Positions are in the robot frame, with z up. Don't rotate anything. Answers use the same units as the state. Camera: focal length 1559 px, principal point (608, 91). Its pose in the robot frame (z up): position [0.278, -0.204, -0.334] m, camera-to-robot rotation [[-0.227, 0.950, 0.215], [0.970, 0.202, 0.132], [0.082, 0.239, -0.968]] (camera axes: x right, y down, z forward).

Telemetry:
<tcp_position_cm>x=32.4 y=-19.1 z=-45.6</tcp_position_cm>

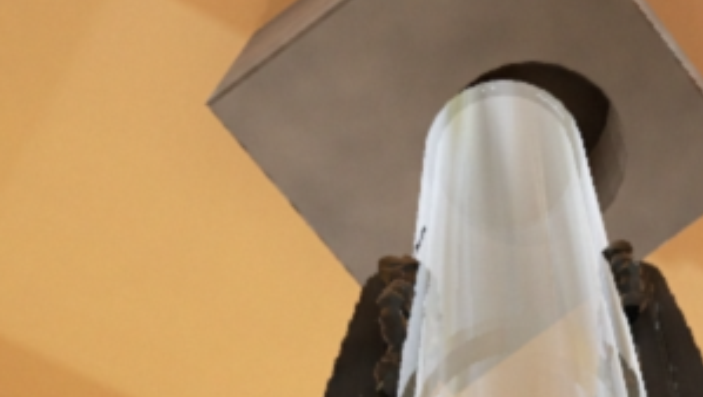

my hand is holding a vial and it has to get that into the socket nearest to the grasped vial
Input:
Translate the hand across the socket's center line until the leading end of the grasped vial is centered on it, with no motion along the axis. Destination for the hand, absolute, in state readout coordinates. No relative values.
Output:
x=32.4 y=-18.8 z=-45.6
